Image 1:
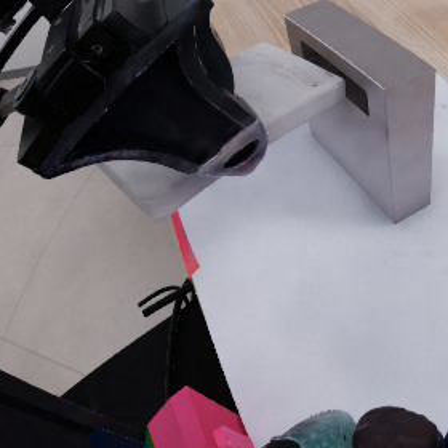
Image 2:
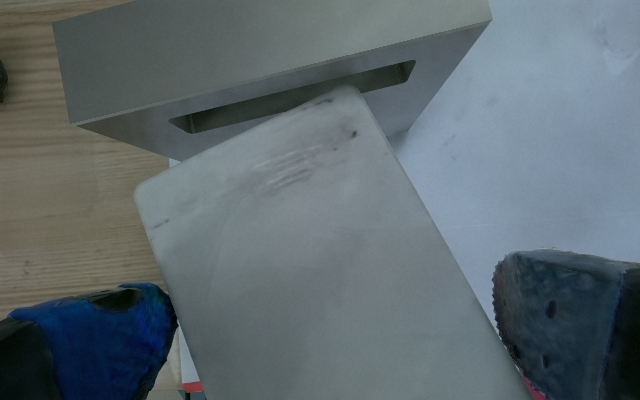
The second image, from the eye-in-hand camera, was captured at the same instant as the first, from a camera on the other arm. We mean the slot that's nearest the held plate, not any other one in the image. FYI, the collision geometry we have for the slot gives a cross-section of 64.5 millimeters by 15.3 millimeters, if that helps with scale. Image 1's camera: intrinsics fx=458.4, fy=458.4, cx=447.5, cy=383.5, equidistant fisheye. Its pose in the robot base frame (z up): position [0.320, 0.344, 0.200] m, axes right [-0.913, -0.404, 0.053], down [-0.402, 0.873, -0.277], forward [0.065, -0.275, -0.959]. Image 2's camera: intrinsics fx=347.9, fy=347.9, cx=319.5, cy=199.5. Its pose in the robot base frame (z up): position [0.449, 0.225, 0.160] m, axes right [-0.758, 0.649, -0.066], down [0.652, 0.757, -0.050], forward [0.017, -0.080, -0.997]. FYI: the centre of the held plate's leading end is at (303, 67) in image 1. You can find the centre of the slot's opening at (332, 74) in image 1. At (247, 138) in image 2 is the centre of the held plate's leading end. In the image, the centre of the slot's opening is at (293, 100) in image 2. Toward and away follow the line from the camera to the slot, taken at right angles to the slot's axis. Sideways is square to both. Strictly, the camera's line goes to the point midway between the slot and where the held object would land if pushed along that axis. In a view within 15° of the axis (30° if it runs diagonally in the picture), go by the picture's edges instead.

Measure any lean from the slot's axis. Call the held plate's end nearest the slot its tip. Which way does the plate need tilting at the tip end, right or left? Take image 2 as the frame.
Right
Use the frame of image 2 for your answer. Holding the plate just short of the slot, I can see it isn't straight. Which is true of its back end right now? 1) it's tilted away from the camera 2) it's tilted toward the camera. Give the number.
2
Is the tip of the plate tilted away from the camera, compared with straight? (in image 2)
Yes
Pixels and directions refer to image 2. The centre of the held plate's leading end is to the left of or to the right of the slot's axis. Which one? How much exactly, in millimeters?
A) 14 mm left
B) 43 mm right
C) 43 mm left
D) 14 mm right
A
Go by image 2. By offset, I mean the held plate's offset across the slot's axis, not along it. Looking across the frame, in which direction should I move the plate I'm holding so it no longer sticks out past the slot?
To the right.
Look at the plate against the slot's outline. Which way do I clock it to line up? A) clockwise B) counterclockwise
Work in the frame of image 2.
B
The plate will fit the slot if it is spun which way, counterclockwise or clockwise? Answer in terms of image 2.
counterclockwise
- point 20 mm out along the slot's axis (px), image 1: (294, 92)
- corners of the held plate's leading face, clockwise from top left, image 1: (265, 40), (348, 78), (347, 100), (267, 60)
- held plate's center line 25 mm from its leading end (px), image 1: (262, 88)
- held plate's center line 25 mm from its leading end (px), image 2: (286, 222)
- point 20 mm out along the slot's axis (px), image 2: (309, 172)
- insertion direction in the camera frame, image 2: [-0.22, -0.97, 0.06]
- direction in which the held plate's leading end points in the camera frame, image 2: [-0.43, -0.87, 0.22]
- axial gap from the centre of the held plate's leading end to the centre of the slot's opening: 8 mm
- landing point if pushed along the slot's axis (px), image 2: (241, 110)
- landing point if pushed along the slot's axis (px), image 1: (318, 61)
